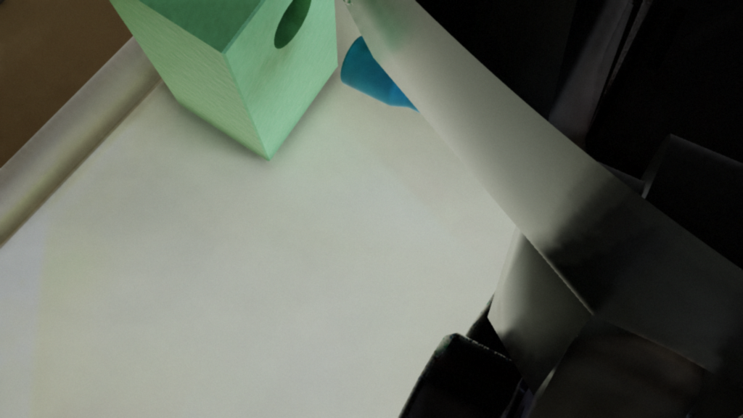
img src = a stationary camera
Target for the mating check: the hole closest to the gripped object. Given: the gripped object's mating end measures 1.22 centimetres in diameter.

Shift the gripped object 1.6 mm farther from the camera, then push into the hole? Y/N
No. That move goes the wrong way. Tilt the gripped object's tail end 6° down in the image and 6° farther from the camera, pivoting on its leading end. Move the gripped object 1.6 mm closer to the camera. Then push it straight in.
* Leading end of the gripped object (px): (352, 58)
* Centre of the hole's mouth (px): (293, 20)
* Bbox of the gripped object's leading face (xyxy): [339, 34, 366, 83]
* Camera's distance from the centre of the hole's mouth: 16.9 cm
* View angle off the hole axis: 71°
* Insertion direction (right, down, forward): [-0.84, -0.54, 0.09]
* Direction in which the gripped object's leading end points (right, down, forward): [-0.86, -0.46, 0.21]
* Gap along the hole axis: 16.4 mm
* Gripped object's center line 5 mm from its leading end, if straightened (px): (370, 70)
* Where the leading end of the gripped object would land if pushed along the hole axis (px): (294, 22)
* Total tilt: 8°
